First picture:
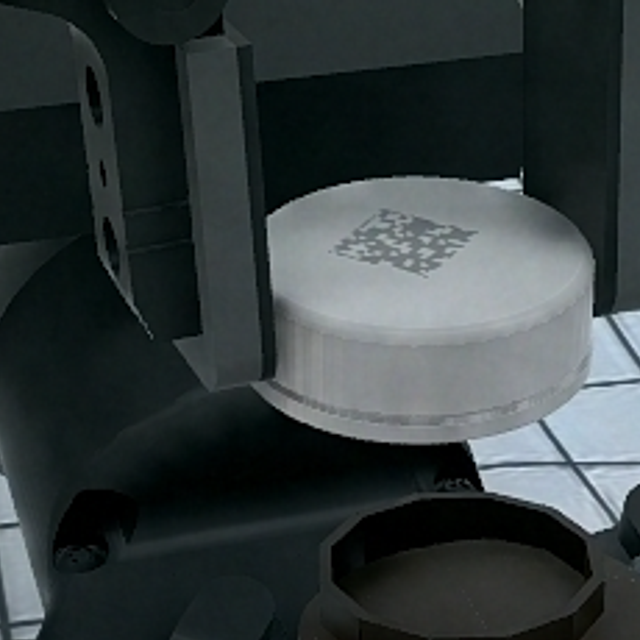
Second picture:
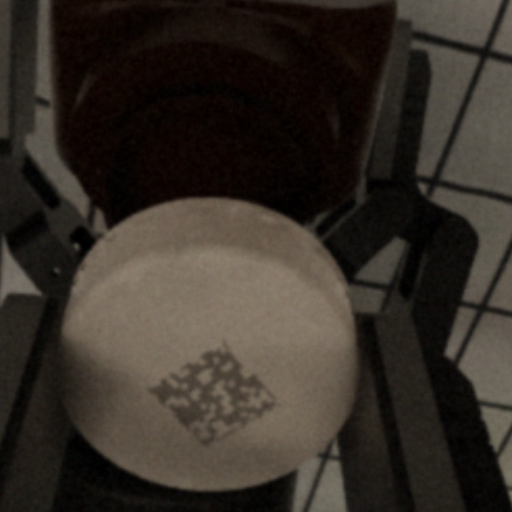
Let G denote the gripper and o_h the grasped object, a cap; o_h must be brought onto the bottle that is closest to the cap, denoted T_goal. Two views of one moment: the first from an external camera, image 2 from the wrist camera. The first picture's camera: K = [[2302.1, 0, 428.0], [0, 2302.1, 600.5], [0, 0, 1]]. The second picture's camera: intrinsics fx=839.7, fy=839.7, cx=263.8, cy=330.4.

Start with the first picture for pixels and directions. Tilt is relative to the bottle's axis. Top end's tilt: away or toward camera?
toward
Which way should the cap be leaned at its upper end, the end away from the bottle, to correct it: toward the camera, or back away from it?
Back away from it
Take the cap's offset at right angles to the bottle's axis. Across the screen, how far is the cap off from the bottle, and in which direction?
4.8 mm to the left
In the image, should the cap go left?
No
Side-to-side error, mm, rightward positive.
-4.8 mm
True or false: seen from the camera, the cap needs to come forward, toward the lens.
True
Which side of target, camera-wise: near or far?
Far.
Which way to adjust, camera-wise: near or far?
Near.
